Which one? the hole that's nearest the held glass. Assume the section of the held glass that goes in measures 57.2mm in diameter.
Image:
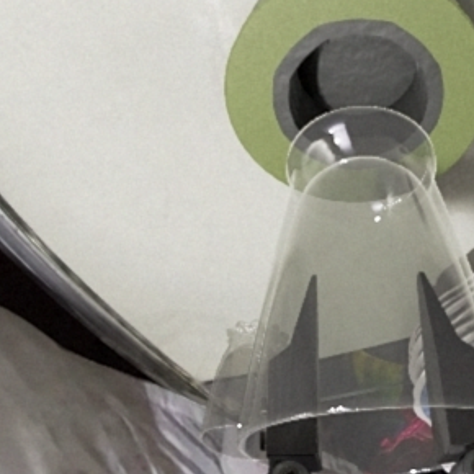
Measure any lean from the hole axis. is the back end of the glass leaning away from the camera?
yes
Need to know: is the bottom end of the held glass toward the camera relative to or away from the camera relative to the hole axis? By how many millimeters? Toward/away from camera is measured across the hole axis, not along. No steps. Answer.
away, 11.5 mm
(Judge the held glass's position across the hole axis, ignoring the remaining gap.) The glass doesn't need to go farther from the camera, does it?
No, it doesn't.
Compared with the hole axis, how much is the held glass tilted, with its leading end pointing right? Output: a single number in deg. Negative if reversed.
0
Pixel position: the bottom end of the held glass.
(360, 163)
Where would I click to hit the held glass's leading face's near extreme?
(357, 104)
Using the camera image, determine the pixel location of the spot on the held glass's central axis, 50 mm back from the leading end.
(368, 269)
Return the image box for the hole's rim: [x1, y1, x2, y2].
[288, 34, 427, 157]
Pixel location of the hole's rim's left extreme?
(287, 104)
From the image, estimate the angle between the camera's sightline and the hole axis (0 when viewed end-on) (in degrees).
28°
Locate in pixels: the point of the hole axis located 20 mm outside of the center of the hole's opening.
(359, 123)
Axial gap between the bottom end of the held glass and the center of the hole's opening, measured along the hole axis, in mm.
30.9 mm
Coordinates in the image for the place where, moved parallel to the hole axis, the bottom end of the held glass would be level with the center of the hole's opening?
(358, 122)
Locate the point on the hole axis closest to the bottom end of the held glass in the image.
(360, 138)
